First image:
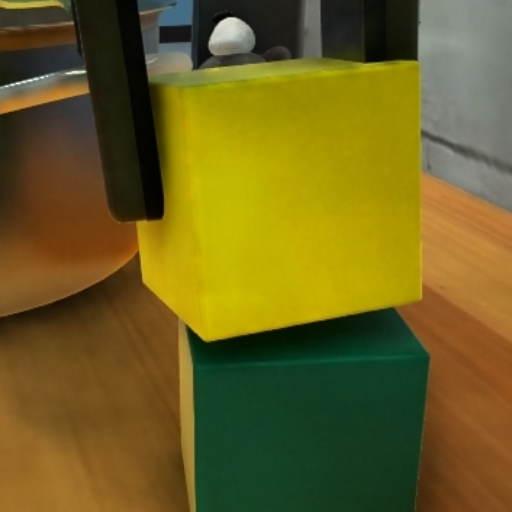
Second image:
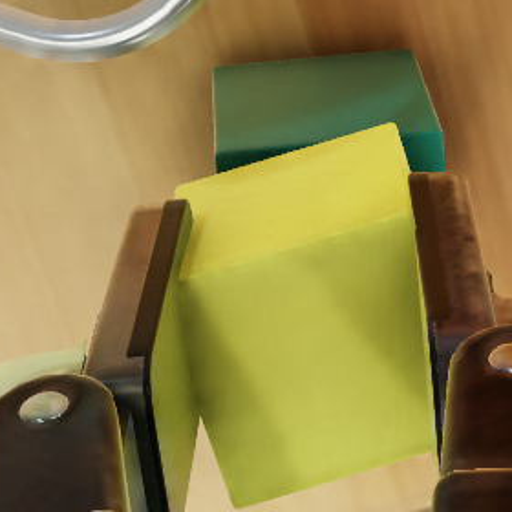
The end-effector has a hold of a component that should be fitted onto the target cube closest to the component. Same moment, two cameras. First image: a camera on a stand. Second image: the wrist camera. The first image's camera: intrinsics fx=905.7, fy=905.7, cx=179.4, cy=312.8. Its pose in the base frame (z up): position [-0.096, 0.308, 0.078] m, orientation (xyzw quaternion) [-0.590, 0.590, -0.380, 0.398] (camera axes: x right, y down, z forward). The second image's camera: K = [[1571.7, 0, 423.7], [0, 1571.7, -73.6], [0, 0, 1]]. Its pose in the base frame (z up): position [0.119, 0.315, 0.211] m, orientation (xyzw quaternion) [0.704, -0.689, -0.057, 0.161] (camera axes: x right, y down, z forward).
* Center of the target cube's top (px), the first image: x=291, y=312
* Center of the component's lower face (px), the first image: x=271, y=292
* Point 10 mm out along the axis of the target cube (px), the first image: x=293, y=242
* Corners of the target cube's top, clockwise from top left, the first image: x=176, y=278, x=370, y=270, x=434, y=354, x=192, y=366
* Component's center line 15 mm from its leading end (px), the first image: x=265, y=182
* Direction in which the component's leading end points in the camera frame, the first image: [0.09, 0.95, 0.31]
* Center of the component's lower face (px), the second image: x=317, y=253
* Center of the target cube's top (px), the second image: x=336, y=244
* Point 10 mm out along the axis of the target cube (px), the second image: x=343, y=284
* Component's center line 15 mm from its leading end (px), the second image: x=319, y=306
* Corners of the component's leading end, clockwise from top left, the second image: x=174, y=185, x=394, y=119, x=456, y=318, x=243, y=382
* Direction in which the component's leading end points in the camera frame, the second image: [-0.08, -0.22, 0.97]
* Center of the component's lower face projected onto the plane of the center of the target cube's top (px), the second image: x=315, y=242
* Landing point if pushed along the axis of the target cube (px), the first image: x=271, y=311

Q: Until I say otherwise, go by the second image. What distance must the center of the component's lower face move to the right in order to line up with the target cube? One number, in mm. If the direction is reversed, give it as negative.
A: +2.6

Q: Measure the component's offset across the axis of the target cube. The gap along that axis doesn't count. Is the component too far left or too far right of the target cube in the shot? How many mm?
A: Left, 2.6 mm

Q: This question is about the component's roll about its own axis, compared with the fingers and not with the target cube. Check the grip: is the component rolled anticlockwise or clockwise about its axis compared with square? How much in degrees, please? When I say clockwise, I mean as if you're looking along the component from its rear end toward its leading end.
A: Anticlockwise, 11 deg

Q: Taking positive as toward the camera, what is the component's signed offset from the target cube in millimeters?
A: +0.9 mm

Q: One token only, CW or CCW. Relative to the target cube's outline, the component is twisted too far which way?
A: CCW

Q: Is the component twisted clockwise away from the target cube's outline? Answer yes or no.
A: No

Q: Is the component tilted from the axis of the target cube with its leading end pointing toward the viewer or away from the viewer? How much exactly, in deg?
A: Away, 6 deg

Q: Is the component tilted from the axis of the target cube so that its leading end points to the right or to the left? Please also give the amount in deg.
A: Right, 3 deg

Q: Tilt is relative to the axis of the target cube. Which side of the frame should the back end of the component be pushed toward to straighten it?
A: Right
